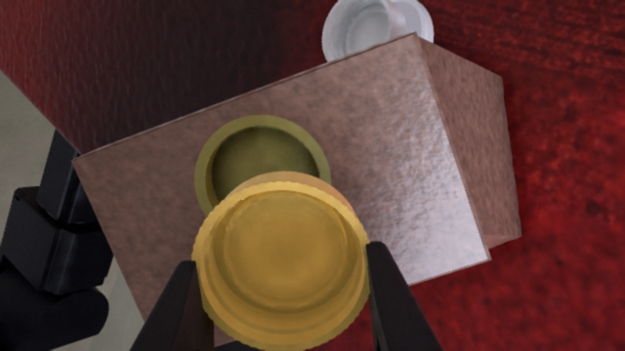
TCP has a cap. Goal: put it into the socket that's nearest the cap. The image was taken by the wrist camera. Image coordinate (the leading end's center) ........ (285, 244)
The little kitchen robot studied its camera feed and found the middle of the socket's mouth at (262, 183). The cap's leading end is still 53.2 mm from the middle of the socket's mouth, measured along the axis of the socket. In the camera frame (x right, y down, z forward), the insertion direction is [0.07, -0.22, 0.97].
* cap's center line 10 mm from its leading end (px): (283, 263)
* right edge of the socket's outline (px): (320, 184)
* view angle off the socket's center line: 16°
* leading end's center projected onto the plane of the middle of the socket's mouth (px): (307, 181)
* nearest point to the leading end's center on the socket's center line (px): (222, 246)

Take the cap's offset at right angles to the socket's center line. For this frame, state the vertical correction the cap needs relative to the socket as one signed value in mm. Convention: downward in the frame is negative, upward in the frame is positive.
-0.7 mm

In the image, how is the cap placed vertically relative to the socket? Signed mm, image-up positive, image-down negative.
+0.7 mm

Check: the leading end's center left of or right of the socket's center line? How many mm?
12.5 mm right

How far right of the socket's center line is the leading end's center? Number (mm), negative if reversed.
12.5
